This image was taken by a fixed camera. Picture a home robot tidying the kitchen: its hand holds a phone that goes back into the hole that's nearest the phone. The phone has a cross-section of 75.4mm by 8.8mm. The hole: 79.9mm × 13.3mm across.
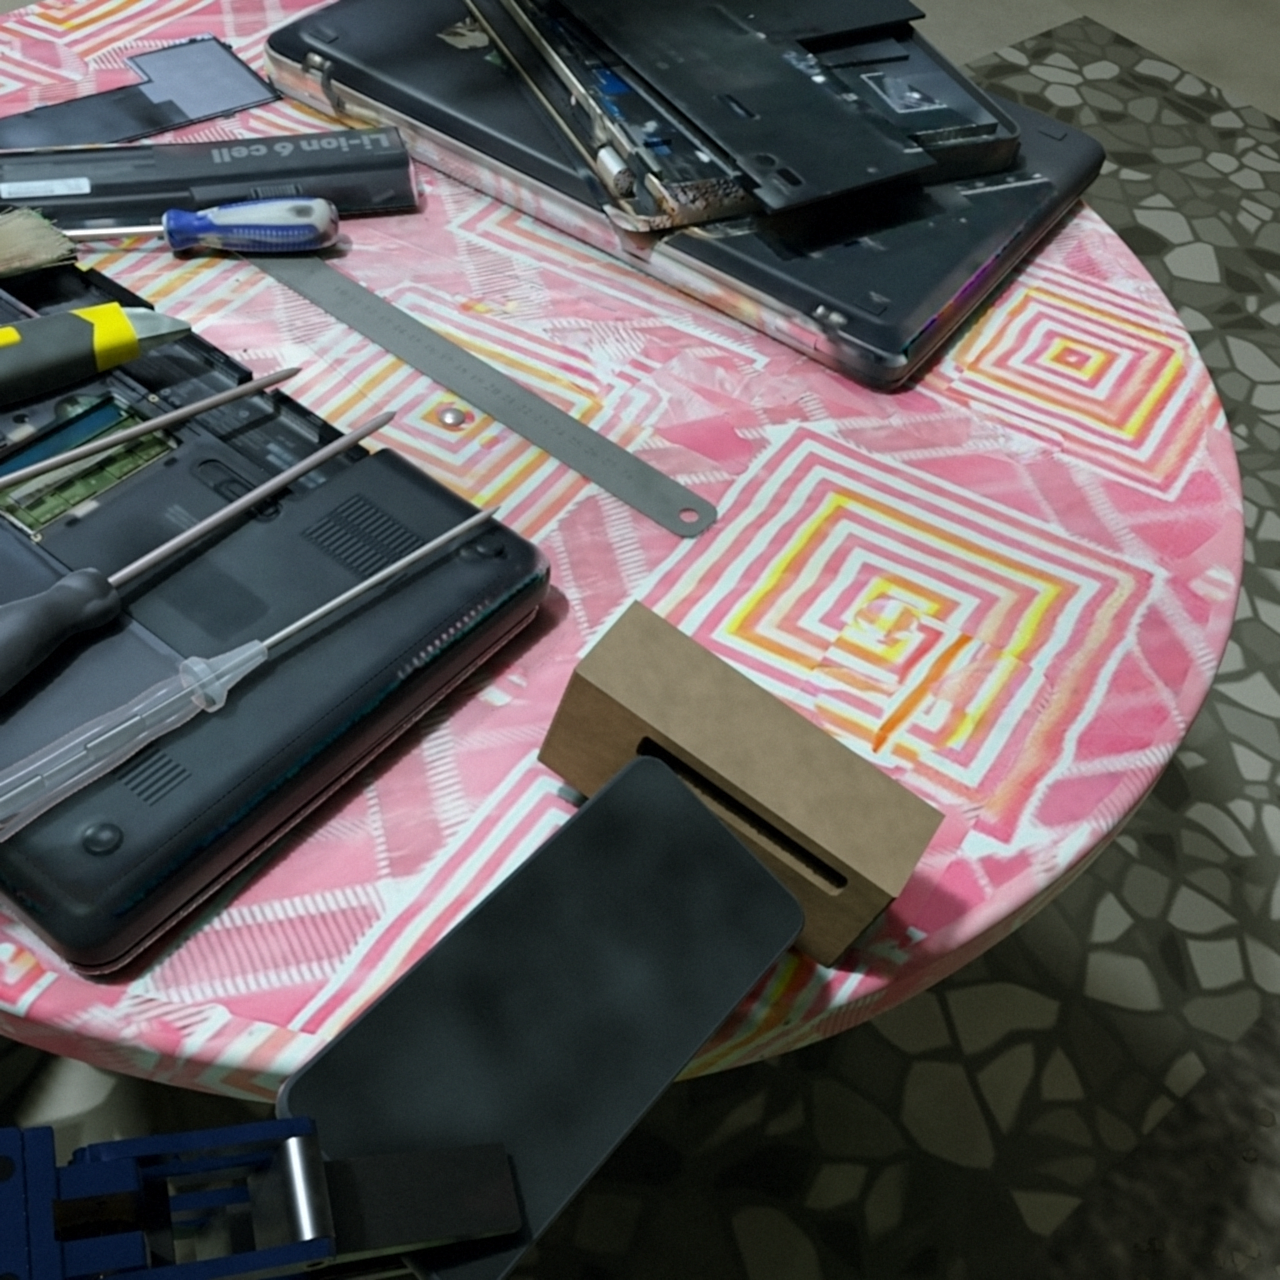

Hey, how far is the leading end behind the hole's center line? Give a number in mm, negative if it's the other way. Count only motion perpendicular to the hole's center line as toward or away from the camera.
0
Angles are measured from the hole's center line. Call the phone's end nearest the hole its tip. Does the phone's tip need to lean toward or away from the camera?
It needs to lean toward the camera.
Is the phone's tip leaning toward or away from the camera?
It's leaning away from the camera.
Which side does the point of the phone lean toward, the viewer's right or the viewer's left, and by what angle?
The viewer's right, 7°
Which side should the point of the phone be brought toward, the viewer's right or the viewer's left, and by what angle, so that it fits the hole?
The viewer's left, 7°
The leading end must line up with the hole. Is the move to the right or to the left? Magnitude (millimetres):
0 mm
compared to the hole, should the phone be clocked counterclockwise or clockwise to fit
counterclockwise
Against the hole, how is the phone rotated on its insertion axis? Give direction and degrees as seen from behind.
Clockwise 8°
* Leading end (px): [727, 833]
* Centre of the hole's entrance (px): [739, 816]
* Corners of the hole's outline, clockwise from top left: [644, 733], [851, 880], [835, 898], [633, 754]
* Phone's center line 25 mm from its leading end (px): [680, 881]
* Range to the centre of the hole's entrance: 48.4 cm
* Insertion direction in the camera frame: [0.52, -0.60, 0.60]
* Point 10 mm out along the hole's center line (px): [724, 837]
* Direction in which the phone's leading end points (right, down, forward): [0.60, -0.51, 0.61]
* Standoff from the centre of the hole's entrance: 8 mm
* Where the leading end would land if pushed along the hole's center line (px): [739, 816]
